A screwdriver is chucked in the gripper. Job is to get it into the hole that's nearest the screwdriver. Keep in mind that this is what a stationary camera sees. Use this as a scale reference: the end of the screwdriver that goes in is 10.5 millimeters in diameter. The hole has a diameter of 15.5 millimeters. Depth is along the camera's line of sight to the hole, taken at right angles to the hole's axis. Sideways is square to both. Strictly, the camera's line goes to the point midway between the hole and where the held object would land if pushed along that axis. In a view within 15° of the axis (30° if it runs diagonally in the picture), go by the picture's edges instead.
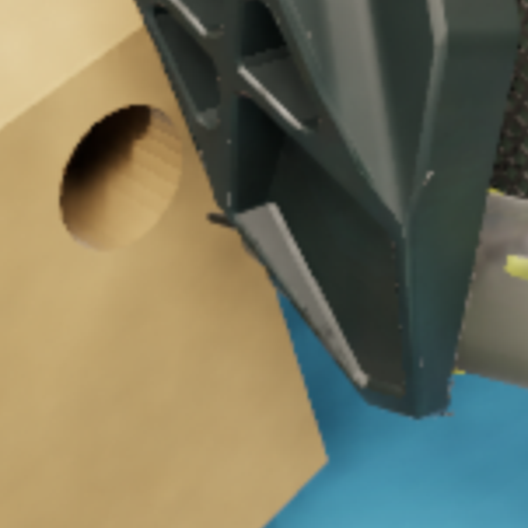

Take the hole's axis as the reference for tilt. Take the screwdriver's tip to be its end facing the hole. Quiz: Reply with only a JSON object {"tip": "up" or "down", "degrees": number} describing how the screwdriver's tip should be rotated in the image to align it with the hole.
{"tip": "up", "degrees": 11}
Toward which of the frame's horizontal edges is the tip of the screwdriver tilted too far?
Toward the bottom edge
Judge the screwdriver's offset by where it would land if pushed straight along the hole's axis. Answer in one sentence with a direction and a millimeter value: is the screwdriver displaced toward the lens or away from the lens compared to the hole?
It is displaced 2 mm away from the lens.
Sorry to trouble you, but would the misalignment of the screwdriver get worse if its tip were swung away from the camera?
Yes
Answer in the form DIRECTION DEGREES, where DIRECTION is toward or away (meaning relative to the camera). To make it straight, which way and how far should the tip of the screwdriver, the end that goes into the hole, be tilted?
toward 9
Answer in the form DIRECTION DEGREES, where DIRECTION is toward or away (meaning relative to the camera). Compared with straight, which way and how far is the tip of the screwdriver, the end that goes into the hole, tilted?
away 9
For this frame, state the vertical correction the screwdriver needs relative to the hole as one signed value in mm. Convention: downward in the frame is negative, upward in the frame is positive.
-1 mm
